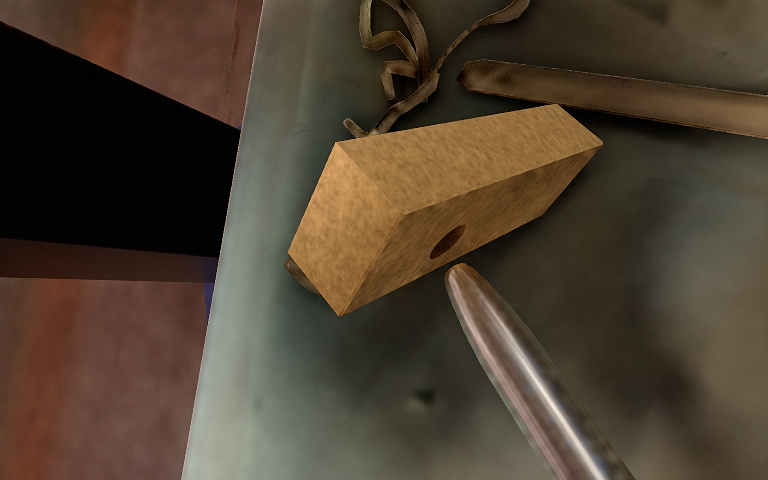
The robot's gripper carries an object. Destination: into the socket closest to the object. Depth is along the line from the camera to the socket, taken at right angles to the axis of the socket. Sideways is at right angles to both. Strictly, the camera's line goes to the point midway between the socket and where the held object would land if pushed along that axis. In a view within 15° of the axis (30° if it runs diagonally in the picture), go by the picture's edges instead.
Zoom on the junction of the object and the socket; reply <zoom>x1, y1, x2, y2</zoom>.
<zoom>380, 180, 600, 400</zoom>
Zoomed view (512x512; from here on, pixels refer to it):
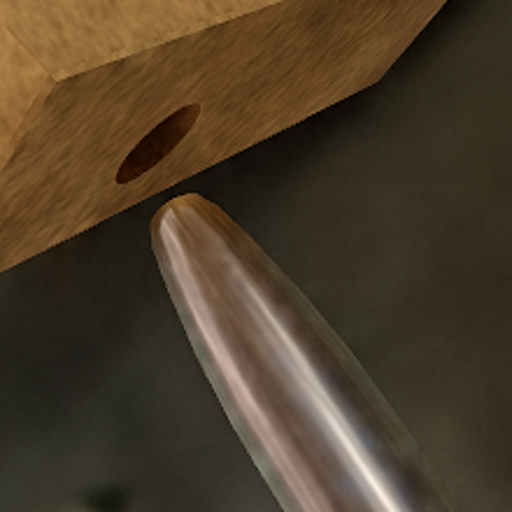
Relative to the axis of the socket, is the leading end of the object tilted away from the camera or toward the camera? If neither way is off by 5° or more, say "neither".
Away
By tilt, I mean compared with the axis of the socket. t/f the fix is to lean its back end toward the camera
false
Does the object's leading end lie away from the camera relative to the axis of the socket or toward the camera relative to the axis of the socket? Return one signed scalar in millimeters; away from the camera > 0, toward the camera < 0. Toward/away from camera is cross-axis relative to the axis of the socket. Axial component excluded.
1.1
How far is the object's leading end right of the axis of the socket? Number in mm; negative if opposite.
-3.8
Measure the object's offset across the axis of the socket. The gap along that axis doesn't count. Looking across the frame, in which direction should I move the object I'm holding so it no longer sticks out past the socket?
To the right.
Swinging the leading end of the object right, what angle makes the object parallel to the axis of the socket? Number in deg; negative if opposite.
-9
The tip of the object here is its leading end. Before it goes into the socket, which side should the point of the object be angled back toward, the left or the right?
It should be angled back toward the left.
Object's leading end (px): [172, 207]
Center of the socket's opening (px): [158, 144]
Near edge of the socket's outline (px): [148, 132]
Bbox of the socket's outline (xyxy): [115, 103, 200, 183]
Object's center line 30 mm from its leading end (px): [324, 440]
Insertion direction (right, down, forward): [-0.63, -0.70, 0.34]
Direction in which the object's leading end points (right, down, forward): [-0.44, -0.75, 0.50]
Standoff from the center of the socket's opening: 6.2 mm
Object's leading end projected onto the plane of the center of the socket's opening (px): [135, 168]
